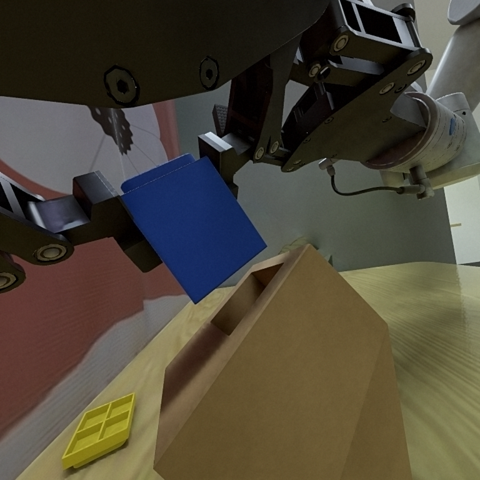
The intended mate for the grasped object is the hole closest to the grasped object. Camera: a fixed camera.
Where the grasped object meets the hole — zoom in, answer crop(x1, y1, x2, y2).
crop(110, 160, 390, 440)
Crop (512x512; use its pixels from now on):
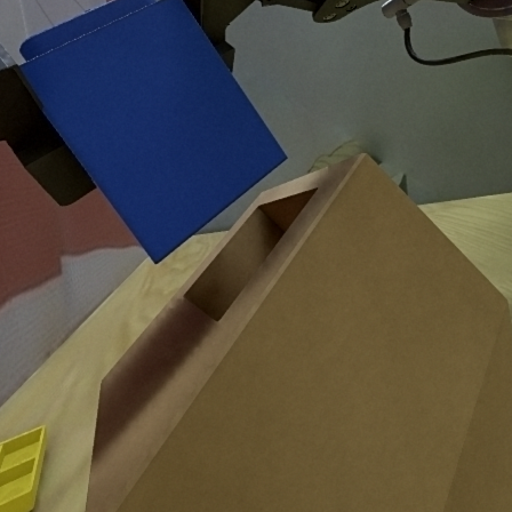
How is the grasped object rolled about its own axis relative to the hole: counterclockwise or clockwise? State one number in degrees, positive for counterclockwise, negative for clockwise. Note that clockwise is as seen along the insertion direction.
-6
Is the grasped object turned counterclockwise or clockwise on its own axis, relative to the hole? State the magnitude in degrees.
6° clockwise
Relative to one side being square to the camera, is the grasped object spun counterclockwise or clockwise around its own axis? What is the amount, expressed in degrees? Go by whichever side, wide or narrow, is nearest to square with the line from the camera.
11° counterclockwise
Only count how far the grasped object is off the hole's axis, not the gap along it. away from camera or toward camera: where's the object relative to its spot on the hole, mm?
toward camera, 4.2 mm
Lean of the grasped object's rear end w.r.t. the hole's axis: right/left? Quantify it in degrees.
9° right
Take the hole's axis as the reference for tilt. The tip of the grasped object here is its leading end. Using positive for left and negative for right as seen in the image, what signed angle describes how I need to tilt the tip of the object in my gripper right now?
-9°
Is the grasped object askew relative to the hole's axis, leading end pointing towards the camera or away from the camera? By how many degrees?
5° away
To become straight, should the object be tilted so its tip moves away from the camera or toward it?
It should be tilted so its tip moves toward the camera.
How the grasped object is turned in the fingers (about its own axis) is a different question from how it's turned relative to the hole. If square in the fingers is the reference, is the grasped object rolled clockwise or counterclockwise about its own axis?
Clockwise
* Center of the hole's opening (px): [244, 247]
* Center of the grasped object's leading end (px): [207, 203]
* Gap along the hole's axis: 14.2 mm
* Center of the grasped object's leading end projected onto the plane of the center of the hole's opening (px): [250, 247]
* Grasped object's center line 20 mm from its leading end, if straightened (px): [144, 140]
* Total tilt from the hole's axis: 11°
